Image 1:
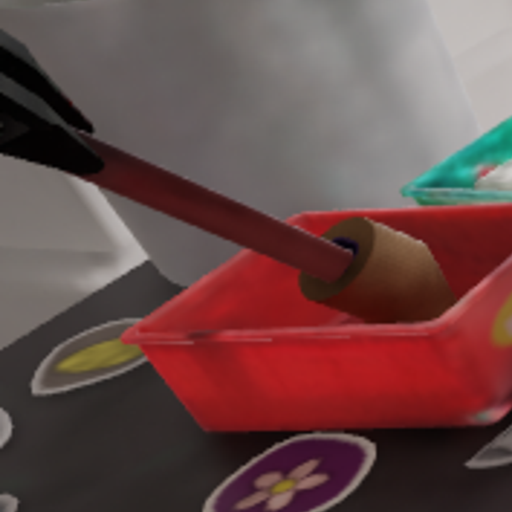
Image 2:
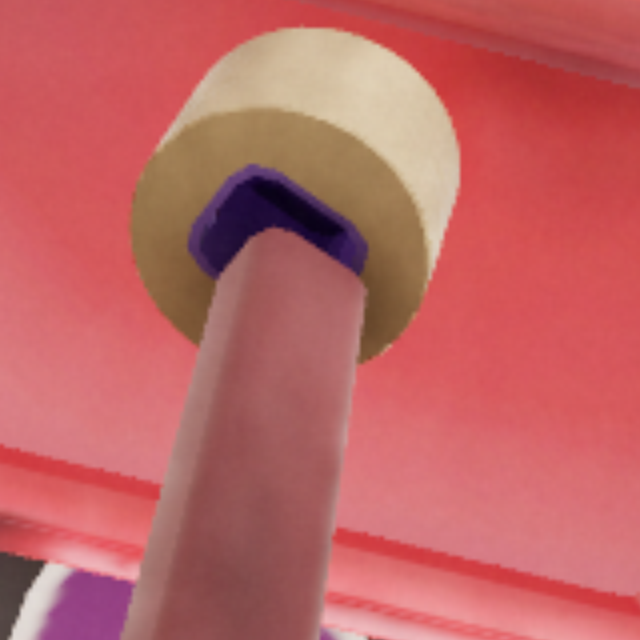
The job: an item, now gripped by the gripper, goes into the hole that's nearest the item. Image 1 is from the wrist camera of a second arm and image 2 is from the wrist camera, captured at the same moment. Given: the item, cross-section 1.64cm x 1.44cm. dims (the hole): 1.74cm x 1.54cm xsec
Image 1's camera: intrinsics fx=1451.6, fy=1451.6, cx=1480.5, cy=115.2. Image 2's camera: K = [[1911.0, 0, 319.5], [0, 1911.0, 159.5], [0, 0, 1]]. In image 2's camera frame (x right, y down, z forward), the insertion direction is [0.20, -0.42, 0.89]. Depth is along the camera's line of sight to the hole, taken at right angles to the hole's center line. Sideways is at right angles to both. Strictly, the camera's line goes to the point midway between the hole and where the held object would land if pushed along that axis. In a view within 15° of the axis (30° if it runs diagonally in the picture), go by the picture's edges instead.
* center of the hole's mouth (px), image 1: (336, 258)
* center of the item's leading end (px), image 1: (332, 263)
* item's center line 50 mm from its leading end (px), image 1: (221, 215)
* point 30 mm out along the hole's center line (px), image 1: (265, 230)
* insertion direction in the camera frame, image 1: [0.28, 0.45, 0.85]
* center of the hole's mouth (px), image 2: (276, 248)
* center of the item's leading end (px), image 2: (290, 292)
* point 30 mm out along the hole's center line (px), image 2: (216, 374)
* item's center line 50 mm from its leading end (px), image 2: (237, 552)
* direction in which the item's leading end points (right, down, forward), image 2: [0.09, -0.45, 0.89]
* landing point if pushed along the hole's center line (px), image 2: (295, 281)
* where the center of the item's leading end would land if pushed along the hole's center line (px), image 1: (339, 265)
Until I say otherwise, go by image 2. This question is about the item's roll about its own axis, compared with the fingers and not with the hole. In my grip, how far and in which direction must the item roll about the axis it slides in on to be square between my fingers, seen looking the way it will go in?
28.2° clockwise
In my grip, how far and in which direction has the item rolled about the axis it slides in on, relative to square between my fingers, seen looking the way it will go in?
28.2° counterclockwise
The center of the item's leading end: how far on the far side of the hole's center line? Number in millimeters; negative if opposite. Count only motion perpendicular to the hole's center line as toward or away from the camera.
+3
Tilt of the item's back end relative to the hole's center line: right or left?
right
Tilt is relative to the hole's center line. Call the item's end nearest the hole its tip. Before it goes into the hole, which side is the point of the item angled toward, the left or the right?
It's angled toward the left.
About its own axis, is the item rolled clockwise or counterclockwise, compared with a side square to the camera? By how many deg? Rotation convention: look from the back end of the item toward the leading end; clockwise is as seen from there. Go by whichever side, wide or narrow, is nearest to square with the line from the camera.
clockwise, 25.4°
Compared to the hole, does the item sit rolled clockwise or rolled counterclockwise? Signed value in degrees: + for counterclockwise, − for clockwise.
-1.9
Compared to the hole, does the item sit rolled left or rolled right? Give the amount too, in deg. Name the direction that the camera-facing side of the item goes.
right, 1.9°
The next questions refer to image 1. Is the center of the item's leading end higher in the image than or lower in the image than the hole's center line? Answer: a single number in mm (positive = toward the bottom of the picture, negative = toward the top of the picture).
+2
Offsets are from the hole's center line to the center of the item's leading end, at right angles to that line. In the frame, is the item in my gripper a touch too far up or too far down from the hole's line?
down
